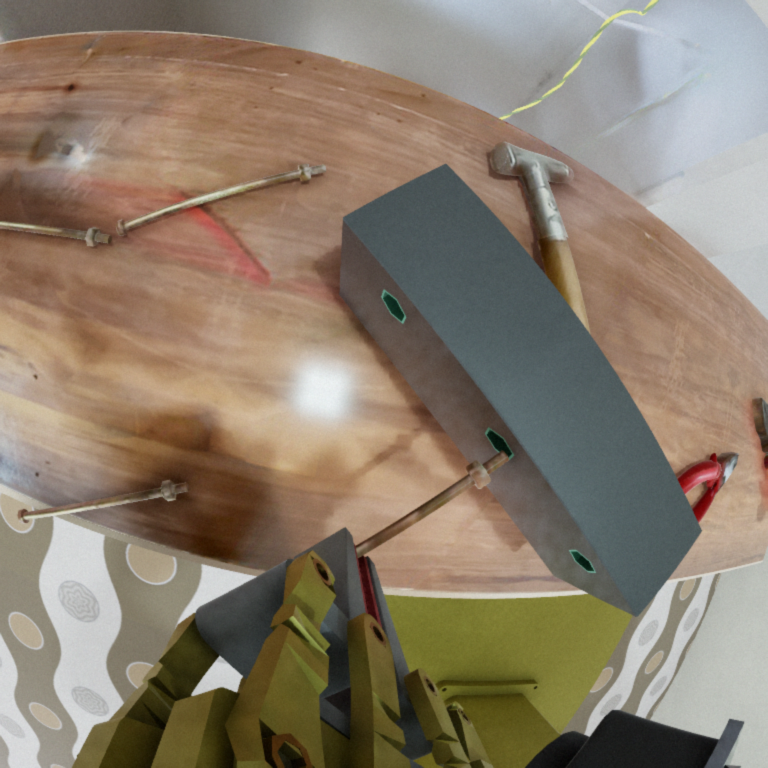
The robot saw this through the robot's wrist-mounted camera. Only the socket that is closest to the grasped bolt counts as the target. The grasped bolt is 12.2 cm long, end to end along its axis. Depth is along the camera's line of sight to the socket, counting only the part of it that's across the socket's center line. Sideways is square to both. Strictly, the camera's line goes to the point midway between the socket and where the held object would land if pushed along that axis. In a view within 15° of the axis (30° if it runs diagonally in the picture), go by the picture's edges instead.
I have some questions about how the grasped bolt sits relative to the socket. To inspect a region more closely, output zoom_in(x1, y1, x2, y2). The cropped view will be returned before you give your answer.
zoom_in(400, 390, 560, 550)
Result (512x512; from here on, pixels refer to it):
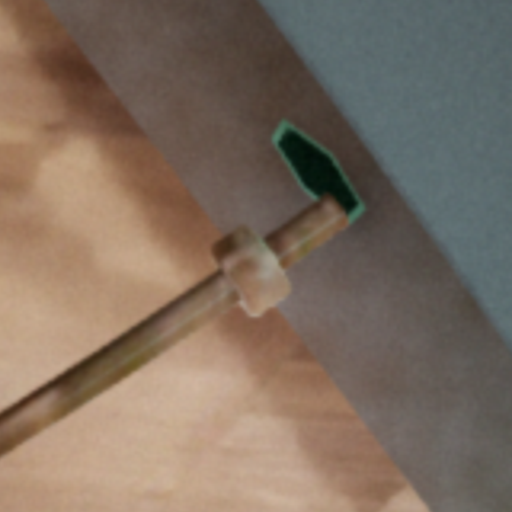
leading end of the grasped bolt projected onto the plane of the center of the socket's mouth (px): x=348, y=198
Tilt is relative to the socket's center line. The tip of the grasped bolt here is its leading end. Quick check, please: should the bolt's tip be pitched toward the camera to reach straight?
No
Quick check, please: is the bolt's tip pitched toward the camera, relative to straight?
Yes
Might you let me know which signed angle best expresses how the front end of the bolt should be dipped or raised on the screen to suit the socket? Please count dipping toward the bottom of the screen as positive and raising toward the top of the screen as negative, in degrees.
-6°
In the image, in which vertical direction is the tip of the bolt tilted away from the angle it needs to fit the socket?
Down
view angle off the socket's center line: 71°
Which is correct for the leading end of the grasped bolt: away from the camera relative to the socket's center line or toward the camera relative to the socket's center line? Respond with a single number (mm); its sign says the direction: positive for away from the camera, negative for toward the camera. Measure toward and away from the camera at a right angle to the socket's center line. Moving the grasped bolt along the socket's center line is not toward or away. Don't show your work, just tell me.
-2.3
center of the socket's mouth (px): x=317, y=172
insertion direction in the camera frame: [0.78, -0.59, 0.19]
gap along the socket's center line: 1.8 mm
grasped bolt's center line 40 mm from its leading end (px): x=43, y=408
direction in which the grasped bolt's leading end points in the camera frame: [0.84, -0.54, 0.07]
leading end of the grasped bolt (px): x=337, y=209
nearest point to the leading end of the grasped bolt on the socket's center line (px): x=306, y=182
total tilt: 9°
